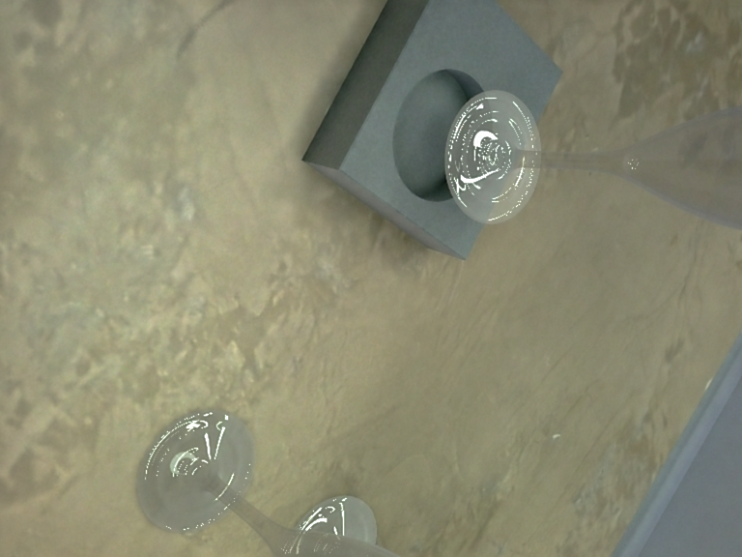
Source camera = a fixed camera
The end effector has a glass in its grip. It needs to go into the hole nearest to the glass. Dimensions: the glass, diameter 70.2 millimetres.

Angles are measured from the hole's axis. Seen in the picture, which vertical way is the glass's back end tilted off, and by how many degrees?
Up, 7°

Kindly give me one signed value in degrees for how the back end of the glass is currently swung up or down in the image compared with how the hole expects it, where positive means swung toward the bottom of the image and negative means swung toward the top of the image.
-7°
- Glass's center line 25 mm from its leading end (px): (527, 158)
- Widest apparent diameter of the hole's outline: 134 px
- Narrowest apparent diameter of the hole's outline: 97 px
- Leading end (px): (491, 157)
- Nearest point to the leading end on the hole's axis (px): (478, 143)
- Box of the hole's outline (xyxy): [392, 69, 492, 201]
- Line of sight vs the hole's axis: 42°

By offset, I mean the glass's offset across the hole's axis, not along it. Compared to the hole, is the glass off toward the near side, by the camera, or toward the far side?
Toward the far side, 11.7 mm.

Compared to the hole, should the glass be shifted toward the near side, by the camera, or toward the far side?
Toward the near side, 11.7 mm.
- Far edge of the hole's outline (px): (490, 146)
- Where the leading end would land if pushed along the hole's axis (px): (457, 150)
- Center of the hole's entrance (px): (444, 136)

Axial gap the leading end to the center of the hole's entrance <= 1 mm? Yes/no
No
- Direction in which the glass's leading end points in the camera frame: [-0.63, -0.12, 0.77]
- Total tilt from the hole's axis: 7°
